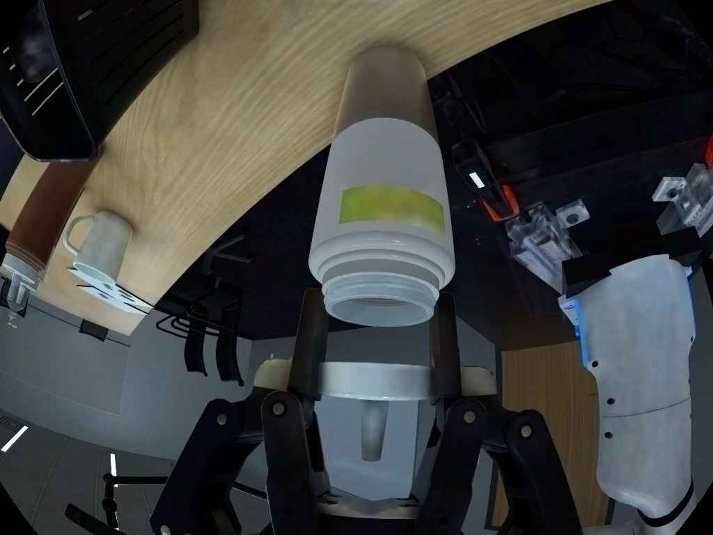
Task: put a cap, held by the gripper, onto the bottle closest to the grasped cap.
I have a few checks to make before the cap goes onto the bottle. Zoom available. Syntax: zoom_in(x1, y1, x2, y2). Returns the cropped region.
zoom_in(270, 240, 550, 520)
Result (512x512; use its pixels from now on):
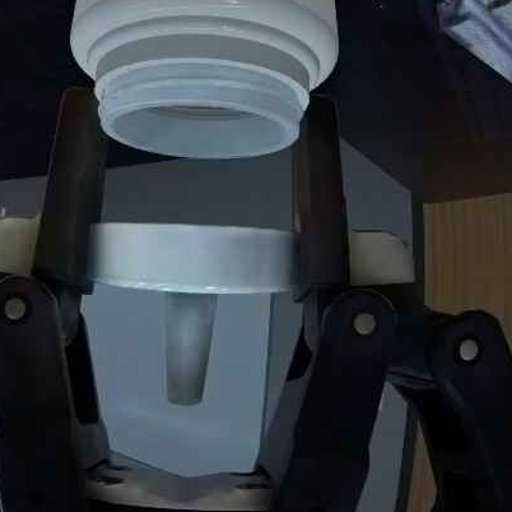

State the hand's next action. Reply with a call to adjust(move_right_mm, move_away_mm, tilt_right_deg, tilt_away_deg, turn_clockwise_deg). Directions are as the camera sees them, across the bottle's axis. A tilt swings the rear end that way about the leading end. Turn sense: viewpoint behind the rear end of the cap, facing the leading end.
adjust(-0.2, -15.0, -1, -2, 0)

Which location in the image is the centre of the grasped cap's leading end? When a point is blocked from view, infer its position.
(194, 232)

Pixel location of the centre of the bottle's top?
(199, 135)

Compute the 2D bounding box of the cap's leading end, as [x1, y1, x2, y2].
[89, 221, 300, 238]

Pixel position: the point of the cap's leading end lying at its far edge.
(194, 237)

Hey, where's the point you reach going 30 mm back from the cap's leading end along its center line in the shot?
(185, 385)

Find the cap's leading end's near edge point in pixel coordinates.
(195, 223)

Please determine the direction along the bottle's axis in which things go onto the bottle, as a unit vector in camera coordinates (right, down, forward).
[0.08, -0.90, 0.43]

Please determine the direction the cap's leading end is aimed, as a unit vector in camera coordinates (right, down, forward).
[0.06, -0.92, 0.40]

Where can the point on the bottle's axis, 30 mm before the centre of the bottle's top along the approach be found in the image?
(188, 314)

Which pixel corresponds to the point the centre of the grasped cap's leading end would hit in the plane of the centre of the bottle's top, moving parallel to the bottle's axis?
(199, 156)
